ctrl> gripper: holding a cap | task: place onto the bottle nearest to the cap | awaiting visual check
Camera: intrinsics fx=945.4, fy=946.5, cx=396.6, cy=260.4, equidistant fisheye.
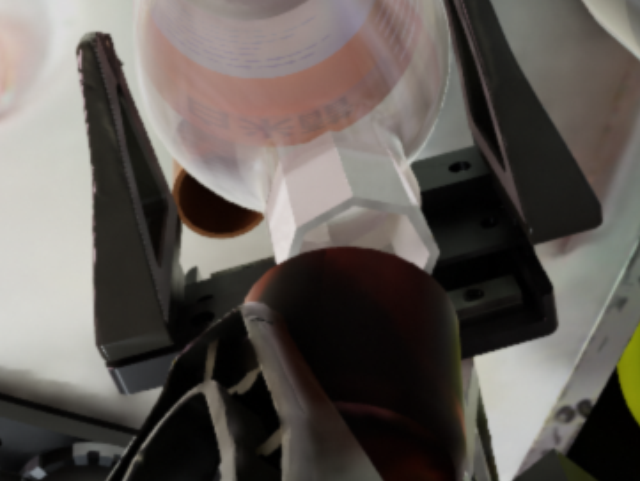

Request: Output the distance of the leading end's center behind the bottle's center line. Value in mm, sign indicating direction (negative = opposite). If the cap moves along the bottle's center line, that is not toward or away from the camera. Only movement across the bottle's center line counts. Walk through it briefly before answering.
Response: Leading end at (348, 334), bottle at (361, 265)
Gap along the axis ≈ 14.6 mm
Pushed straight on, it lands at (330, 269)
Its miss has a component of 5.6 px toward the viewer
Scale that way ≈ 5.89 px/mm
Offset = 5.6 / 5.89 = 1.0 mm
=> -1.0
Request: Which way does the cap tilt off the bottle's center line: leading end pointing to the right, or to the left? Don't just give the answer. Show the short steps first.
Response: Leading end at (348, 334)
10 mm back along its center line: (345, 391)
If it were straight, that would be at (363, 386)
The difference has a component of 18.6 px to the left
At about 8.49 px/mm, that's 18.6 / 8.49 = 2.2 mm
Its back end leans asin(2.2 / 10) = 13° that way, so its leading end points to the right
=> Right
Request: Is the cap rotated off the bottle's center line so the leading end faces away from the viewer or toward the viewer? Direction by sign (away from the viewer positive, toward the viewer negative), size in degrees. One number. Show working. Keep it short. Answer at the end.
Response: Leading end at (348, 334)
10 mm back along its center line: (345, 391)
If it were straight, that would be at (363, 386)
The difference has a component of 1.0 px away from the viewer
At about 6.25 px/mm, that's 1.0 / 6.25 = 0.2 mm
Its back end leans asin(0.2 / 10) = 1° that way, so its leading end points toward the viewer
=> -1
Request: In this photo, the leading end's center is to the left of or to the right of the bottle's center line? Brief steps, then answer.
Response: Leading end at (348, 334), bottle at (361, 265)
Gap along the axis ≈ 14.6 mm
Pushed straight on, it lands at (330, 269)
Its miss has a component of 30.4 px to the left
Scale that way ≈ 7.23 px/mm
Offset = 30.4 / 7.23 = 4.2 mm
=> Left
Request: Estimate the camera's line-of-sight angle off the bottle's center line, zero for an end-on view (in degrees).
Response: 36°
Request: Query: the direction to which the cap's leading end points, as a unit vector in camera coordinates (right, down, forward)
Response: [0.00, -0.61, 0.79]
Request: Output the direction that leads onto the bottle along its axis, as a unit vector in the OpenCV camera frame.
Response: [-0.21, -0.55, 0.81]
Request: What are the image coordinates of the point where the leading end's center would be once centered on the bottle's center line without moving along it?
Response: (382, 329)
